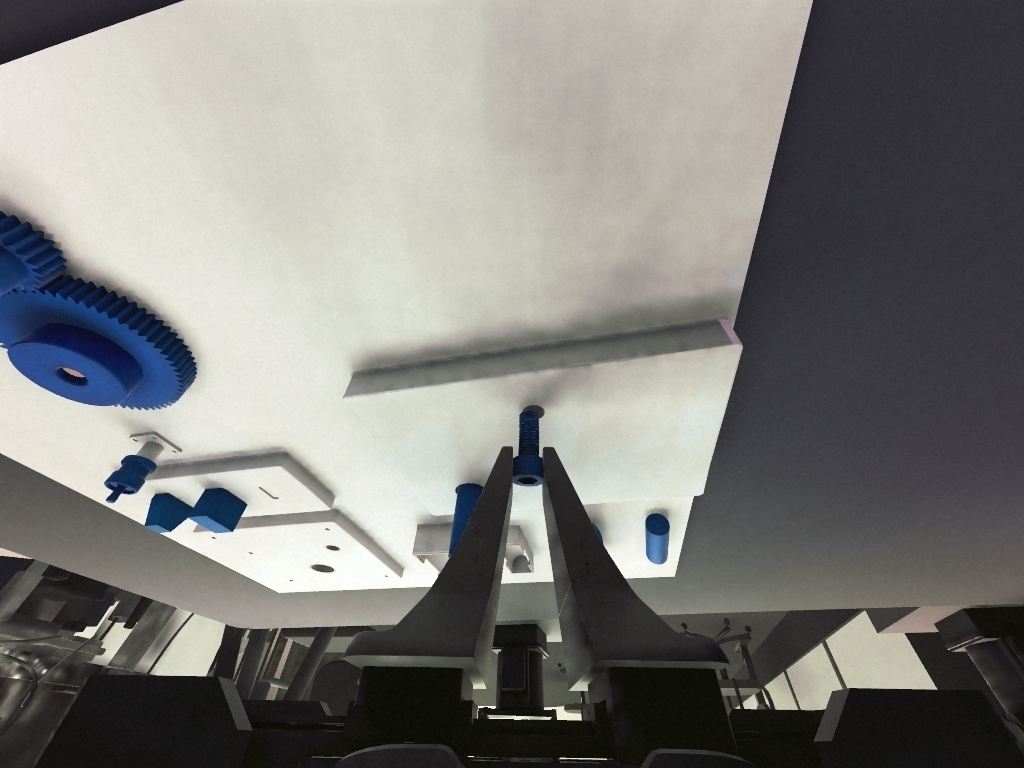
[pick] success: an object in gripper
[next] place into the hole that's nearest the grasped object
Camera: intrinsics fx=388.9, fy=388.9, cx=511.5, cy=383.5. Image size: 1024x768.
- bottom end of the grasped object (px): (529, 414)
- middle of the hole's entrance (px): (533, 412)
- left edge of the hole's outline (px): (522, 412)
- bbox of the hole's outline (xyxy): [522, 405, 544, 419]
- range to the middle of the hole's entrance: 16.1 cm
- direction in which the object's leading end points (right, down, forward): [0.04, -0.82, 0.57]
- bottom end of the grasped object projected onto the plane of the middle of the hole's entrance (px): (529, 412)
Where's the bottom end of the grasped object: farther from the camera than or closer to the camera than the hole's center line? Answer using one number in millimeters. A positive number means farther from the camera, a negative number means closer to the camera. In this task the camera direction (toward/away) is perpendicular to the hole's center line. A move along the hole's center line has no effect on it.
0
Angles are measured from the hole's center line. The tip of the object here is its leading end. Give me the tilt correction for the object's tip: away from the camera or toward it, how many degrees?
Away from the camera, 9°
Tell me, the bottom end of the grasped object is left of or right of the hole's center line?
left
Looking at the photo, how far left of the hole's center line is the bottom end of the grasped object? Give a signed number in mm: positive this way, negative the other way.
2
